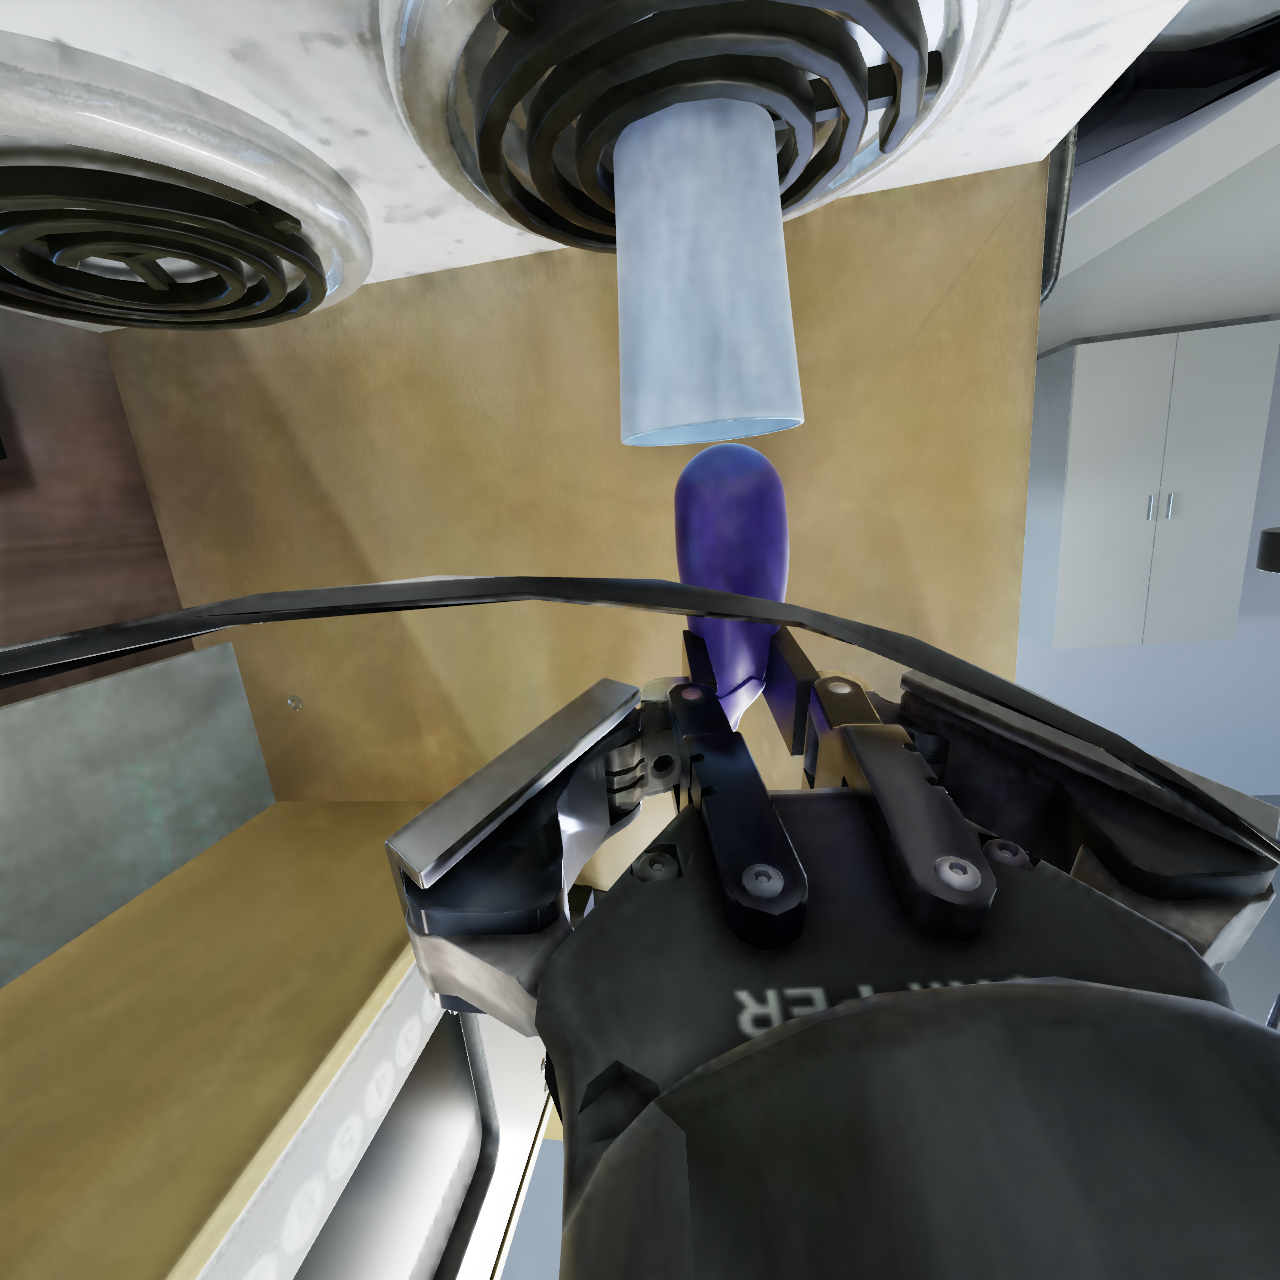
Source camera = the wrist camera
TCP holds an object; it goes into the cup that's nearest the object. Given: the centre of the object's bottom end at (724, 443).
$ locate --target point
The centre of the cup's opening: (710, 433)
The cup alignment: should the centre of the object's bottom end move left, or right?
Left

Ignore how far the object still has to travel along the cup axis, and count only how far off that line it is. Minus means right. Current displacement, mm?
-4 mm

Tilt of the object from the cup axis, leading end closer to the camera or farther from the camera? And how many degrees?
4° closer

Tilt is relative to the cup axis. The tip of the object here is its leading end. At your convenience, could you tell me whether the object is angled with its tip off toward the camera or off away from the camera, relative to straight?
Toward

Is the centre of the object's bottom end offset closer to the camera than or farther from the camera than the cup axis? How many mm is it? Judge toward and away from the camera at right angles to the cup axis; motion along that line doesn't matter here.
Unclear from this view: probably between 8 mm closer and 4 mm farther. A closer look or another angle would help.

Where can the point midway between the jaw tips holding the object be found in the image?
(731, 651)

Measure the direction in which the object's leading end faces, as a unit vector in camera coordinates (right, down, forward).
[-0.10, -0.95, -0.31]

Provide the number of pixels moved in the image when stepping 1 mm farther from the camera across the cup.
0.4

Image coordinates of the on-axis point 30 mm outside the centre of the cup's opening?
(717, 545)

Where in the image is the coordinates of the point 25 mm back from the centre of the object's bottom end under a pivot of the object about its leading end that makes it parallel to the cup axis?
(729, 537)

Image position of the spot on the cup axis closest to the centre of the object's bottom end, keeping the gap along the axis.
(711, 444)

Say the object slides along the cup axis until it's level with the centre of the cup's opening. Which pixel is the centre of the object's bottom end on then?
(723, 431)
